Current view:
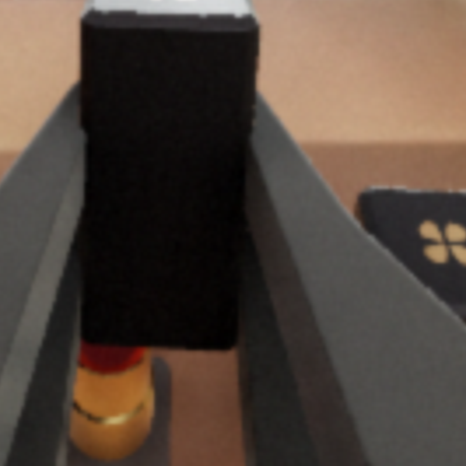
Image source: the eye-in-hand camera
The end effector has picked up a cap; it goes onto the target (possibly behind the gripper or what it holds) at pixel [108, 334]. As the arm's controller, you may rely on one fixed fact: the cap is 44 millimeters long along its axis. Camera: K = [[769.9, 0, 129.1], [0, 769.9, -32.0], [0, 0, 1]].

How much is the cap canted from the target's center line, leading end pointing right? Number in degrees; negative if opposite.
0
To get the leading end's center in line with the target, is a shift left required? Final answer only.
yes
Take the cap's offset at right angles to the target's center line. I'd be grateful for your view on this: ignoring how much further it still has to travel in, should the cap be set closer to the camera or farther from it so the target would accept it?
farther
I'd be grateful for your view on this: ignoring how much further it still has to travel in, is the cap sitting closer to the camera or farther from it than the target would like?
closer
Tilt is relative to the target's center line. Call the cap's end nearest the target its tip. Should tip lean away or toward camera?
away
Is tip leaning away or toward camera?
toward
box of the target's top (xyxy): [65, 294, 152, 377]
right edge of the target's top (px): (152, 335)
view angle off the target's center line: 31 deg
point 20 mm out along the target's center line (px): (108, 251)
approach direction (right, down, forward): [-0.01, 0.83, 0.56]
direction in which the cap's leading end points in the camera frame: [-0.02, 0.97, 0.26]
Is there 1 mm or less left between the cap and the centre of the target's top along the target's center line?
no
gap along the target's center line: 14.1 mm
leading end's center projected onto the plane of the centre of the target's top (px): (155, 350)
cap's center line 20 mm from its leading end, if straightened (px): (163, 197)
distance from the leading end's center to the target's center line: 7.4 mm
